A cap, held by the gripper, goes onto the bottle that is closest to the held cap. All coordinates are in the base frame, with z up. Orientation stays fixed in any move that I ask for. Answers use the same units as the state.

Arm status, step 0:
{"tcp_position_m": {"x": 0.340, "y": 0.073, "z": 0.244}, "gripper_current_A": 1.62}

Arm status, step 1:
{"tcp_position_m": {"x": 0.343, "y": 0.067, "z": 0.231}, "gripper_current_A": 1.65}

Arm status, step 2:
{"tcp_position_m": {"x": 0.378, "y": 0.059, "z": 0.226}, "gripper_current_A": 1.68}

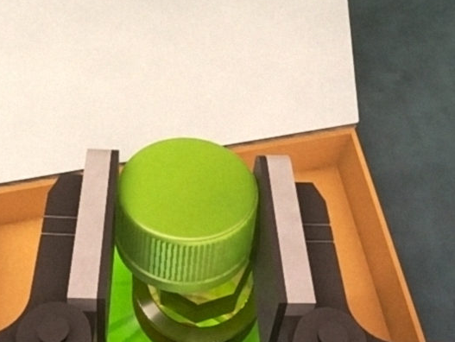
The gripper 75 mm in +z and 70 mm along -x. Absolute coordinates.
{"x": 0.308, "y": 0.059, "z": 0.301}

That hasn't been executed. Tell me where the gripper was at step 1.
{"x": 0.343, "y": 0.067, "z": 0.231}

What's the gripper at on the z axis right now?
0.226
